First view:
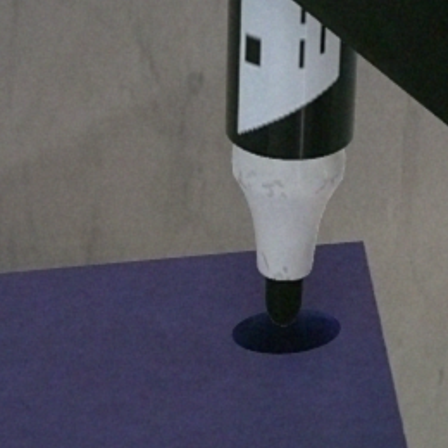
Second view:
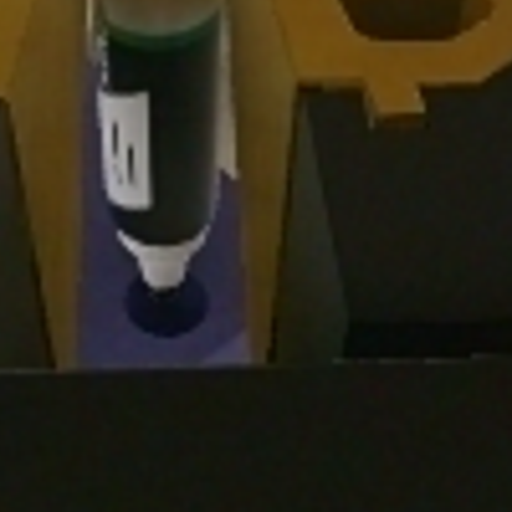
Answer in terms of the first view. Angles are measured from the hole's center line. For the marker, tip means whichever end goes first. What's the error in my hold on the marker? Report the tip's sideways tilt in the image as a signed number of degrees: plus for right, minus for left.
-6°
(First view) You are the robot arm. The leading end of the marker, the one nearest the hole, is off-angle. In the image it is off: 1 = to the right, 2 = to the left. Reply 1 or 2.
2
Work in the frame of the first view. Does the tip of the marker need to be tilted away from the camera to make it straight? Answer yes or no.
no
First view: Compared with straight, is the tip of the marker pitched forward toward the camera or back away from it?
The tip is pitched back away from the camera.
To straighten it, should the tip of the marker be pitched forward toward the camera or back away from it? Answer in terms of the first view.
The tip should be pitched forward toward the camera.
